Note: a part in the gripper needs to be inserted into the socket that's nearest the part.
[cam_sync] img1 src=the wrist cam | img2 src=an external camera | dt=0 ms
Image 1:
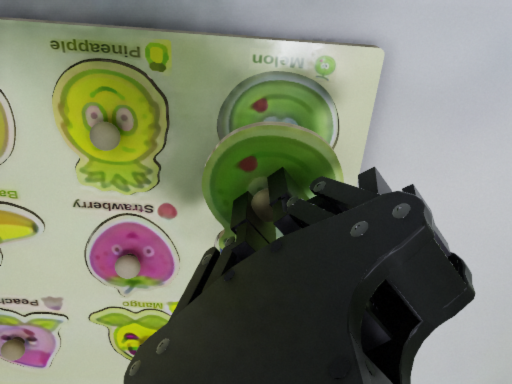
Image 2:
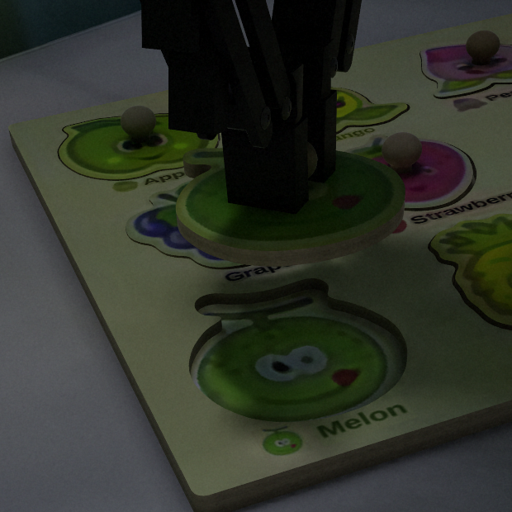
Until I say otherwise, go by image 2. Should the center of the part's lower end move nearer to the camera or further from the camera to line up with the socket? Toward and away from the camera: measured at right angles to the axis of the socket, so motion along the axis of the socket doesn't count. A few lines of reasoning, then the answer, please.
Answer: Image 2: leading end at [277, 199], socket at [286, 341]
Image 1: leading end at [272, 198], socket at [277, 142]
Let g be the gap along the axis, d the offset away from image 2's camera, and s the offset to the right in image 2
s ≈ -0.9 mm
In image 2 it looks 34.5 mm out along the axis: 0.81 g + 0.59 d = 34.5
In image 1 it looks -5.3 mm across the axis (right is positive): -0.58 d - 0.81 s = -5.3
Solving: g = 35.0 mm, d = 10.4 mm
=> Nearer
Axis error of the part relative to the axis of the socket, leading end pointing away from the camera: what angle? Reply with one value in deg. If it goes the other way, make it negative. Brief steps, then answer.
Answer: If it were straight, the part would be seen about 62° from end-on
It's seen about 63° from end-on
Its tail end leans 63 - 62 = 1° further from the camera, so its leading end points nearer to the camera
=> -1
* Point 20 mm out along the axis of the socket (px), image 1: [280, 160]
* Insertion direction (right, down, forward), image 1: [-0.01, -0.48, 0.88]
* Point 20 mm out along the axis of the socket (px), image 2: [284, 275]
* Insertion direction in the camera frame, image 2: [0.08, 0.76, 0.65]
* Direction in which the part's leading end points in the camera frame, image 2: [0.08, 0.76, 0.64]
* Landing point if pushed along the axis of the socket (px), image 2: [282, 318]
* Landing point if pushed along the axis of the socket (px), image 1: [269, 161]
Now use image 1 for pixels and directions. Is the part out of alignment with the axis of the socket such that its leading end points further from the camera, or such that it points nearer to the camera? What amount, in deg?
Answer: Nearer, 1 deg
